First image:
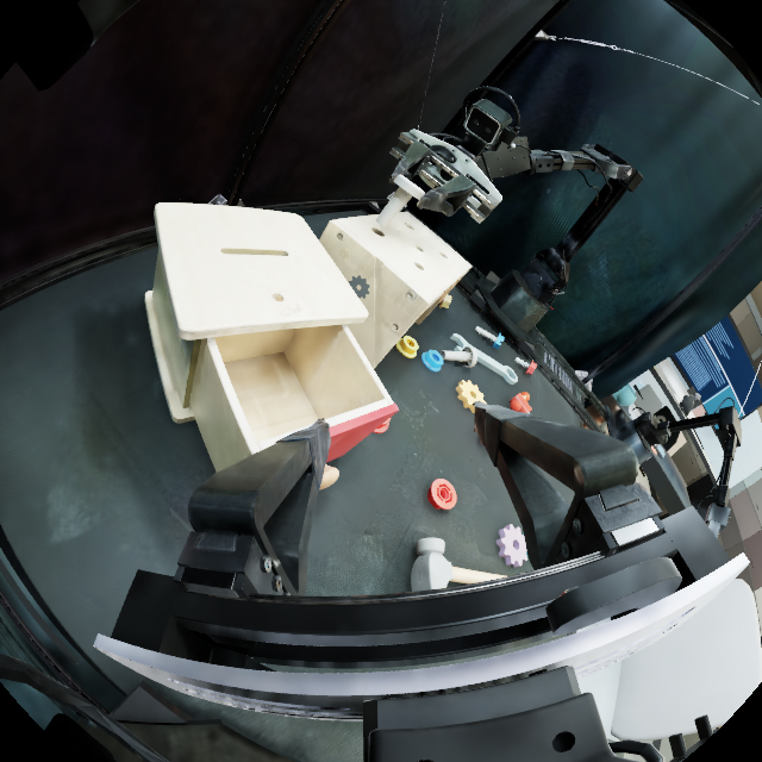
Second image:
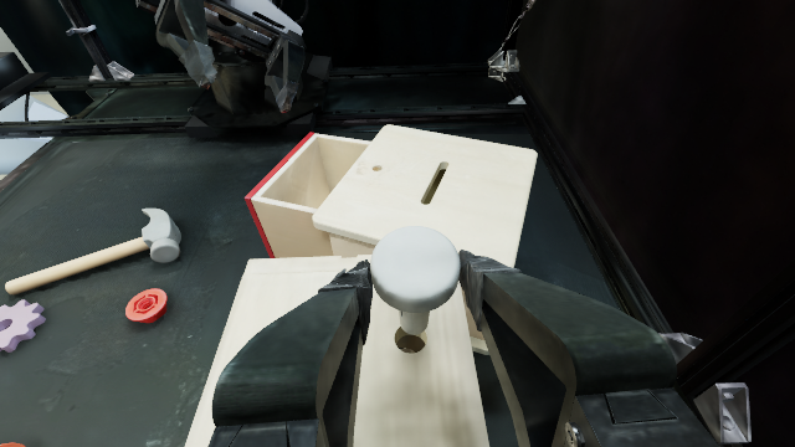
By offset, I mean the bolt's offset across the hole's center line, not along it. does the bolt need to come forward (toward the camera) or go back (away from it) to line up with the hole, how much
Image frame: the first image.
back, 2 mm

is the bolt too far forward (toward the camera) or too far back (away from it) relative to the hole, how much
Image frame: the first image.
too far forward, 2 mm

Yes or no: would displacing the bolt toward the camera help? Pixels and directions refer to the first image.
No

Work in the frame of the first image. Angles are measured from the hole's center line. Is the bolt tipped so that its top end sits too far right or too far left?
right

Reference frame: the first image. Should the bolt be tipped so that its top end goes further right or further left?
left

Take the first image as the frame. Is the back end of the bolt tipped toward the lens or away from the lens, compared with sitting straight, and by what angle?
Away from the lens, 7°

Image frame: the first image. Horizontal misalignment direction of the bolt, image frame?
left

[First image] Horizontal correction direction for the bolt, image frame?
right

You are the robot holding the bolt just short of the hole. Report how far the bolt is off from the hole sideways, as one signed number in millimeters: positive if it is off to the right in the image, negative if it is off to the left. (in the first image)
-3 mm
